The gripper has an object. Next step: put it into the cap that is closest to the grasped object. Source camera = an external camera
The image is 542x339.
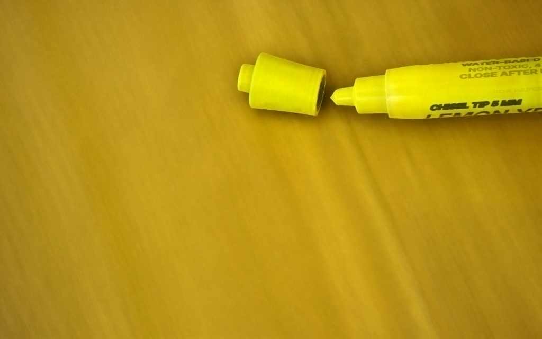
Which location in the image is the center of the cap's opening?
(320, 93)

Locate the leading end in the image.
(330, 97)

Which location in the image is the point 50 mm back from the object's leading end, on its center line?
(482, 87)

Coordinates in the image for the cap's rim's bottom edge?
(317, 112)

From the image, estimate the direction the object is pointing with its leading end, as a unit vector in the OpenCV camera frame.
[-0.99, 0.06, 0.16]

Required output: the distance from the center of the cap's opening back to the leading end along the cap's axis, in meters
0.004 m

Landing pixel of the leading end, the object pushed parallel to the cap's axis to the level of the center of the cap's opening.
(318, 95)

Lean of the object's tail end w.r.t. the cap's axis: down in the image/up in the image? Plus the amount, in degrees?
up, 15°

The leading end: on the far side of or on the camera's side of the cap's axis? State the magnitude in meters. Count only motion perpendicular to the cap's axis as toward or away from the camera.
Can't tell exactly from this view: probably between 0.012 m to the camera's side and 0.000 m. A closer look or another angle would help.
